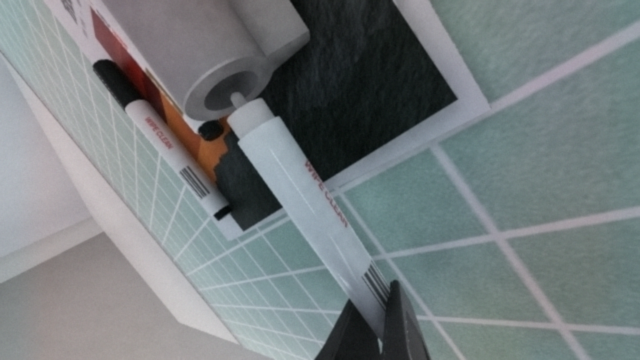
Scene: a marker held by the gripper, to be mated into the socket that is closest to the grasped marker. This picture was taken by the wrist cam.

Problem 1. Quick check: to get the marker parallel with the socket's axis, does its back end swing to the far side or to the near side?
near side
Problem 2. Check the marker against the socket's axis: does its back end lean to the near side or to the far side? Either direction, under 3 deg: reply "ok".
far side
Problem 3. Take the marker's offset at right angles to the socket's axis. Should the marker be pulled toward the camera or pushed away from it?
pushed
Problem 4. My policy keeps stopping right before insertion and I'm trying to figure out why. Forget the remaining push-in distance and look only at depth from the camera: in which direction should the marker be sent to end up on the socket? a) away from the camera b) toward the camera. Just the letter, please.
a
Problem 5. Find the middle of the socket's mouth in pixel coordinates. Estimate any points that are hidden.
(232, 92)
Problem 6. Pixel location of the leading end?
(233, 93)
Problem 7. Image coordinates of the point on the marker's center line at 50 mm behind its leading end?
(320, 220)
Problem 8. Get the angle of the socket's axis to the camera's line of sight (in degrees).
66 deg
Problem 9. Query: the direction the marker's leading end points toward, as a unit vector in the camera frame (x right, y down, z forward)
[-0.54, -0.82, -0.20]
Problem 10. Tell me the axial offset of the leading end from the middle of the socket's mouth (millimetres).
1.9 mm
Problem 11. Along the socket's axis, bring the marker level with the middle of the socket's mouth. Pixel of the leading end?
(229, 87)
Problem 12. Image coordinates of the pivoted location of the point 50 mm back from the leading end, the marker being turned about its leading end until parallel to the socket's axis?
(325, 223)
